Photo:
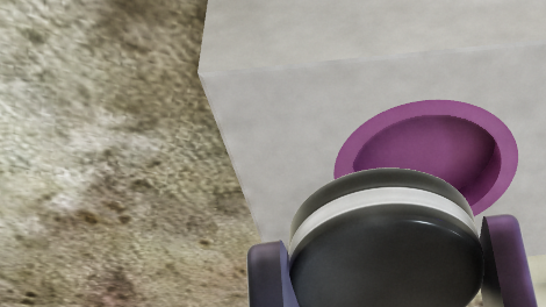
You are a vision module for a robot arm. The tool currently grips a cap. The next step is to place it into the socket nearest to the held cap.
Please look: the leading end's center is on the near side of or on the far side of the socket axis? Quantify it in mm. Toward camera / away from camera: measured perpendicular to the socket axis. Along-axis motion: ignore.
19.7 mm to the near side

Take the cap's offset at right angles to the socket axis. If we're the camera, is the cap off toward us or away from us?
toward us

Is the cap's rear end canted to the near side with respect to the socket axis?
Yes

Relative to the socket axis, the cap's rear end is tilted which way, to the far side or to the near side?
Near side

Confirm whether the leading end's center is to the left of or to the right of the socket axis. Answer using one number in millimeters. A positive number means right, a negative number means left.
-12.8

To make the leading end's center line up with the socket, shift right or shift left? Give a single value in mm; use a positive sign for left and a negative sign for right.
-12.8
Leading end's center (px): [383, 235]
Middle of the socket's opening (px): [427, 173]
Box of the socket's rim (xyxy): [351, 114, 500, 221]
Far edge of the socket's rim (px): [431, 220]
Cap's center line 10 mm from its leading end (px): [387, 271]
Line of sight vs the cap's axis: 48°
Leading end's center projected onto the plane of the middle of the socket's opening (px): [371, 126]
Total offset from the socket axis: 23.4 mm
